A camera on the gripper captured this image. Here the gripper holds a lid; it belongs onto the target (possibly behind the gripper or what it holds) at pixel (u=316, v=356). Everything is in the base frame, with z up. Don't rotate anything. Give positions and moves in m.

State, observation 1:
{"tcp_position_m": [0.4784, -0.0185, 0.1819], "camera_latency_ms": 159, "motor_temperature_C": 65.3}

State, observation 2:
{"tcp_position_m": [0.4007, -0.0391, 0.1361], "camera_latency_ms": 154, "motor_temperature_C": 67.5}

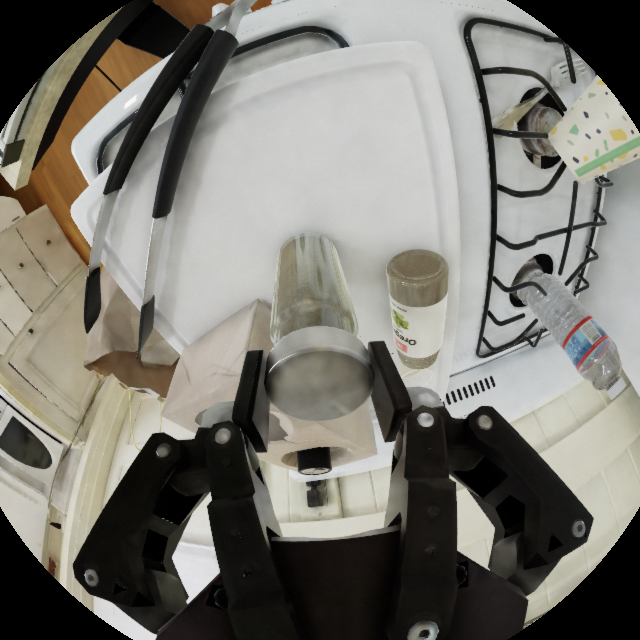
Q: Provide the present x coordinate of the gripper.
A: 0.4007
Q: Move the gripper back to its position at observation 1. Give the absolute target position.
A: [0.4784, -0.0185, 0.1819]
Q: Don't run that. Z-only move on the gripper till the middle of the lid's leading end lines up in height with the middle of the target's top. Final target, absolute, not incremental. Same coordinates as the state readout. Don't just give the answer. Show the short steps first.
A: Now at [0.4007, -0.0391, 0.1361]
Move by [0.0000, 0.0000, -0.0065]
x: 0.4007 + 0.0000 = 0.4007
y: -0.0391 + 0.0000 = -0.0391
z: 0.1361 - 0.0065 = 0.1296
Answer: [0.4007, -0.0391, 0.1296]
